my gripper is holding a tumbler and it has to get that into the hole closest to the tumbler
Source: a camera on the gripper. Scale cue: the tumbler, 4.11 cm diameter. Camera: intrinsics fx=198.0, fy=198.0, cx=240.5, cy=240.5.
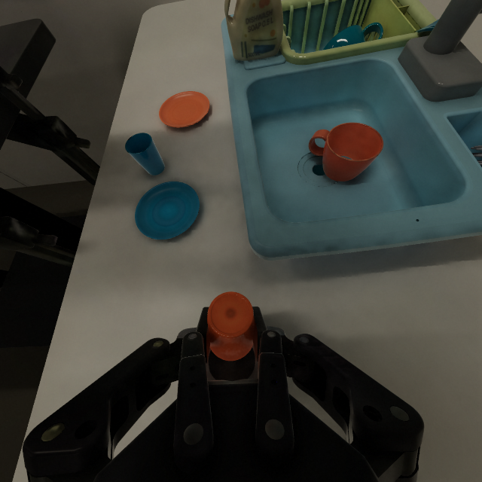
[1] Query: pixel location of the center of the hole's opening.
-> [231, 354]
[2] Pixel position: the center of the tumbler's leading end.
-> [231, 333]
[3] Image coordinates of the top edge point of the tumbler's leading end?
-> [232, 309]
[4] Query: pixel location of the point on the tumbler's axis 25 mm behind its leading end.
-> [231, 325]
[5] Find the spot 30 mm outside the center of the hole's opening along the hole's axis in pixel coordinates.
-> [231, 345]
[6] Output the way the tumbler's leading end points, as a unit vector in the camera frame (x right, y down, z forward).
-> [-0.03, 0.63, 0.78]
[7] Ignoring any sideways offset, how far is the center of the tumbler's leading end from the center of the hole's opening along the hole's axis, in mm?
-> Unclear from nearly end-on: about 0 to 12 mm. A side view would help.
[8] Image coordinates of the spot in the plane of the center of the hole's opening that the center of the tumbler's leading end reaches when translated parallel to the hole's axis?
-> [231, 334]
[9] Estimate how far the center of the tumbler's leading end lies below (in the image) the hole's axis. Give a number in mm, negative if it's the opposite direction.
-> -15.4
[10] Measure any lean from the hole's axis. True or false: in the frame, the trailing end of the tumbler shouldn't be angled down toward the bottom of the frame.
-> True
